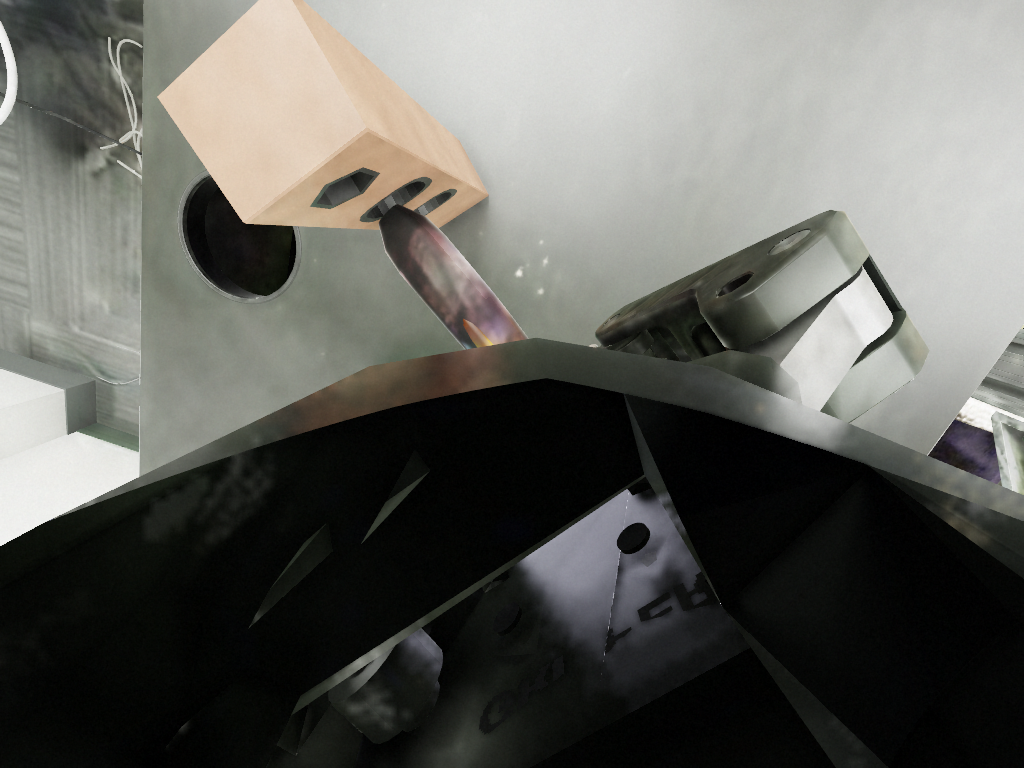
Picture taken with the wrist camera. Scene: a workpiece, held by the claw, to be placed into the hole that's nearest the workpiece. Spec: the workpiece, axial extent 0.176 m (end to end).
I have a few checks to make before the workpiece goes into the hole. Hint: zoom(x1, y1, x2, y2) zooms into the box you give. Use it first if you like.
zoom(280, 150, 540, 410)
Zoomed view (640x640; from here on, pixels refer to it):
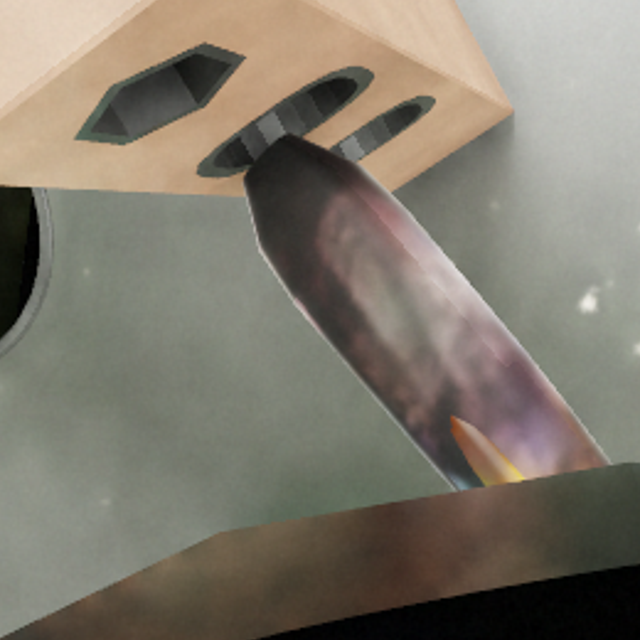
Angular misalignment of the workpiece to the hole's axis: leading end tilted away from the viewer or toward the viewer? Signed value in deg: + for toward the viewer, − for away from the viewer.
-11
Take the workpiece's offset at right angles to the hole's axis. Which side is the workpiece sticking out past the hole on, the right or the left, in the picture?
left
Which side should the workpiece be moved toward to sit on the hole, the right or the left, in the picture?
right
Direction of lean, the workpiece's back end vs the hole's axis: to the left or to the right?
right
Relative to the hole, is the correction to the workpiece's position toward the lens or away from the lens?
Toward the lens
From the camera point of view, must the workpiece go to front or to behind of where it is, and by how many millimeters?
To front, 4 mm
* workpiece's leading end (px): (271,159)
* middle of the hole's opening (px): (286,124)
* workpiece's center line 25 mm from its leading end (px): (376,292)
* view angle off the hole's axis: 76°
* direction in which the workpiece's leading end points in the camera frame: [-0.62, -0.79, -0.04]
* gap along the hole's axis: 2 mm
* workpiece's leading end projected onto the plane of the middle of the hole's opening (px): (263,146)
